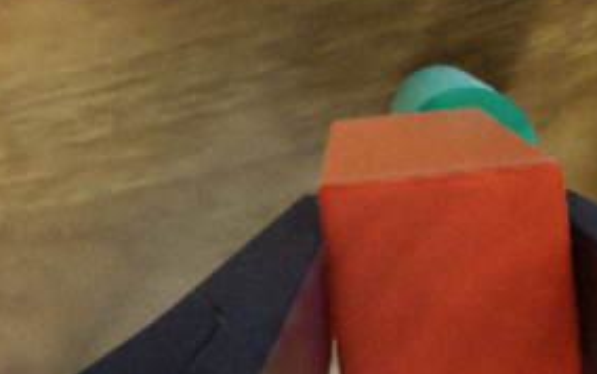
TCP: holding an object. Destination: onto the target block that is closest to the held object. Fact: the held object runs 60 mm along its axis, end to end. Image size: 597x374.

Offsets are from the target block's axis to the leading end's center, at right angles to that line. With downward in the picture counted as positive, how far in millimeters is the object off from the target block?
+5 mm

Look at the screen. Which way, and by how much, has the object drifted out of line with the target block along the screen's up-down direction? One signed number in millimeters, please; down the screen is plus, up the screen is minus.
+5 mm

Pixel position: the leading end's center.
(414, 187)

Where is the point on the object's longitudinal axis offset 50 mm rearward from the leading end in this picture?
(443, 265)

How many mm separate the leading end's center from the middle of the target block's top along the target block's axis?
Unclear when looking along the axis: roughly 8 to 25 mm. A look from the side would settle it.

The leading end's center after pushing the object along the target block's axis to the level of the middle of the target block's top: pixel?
(409, 174)
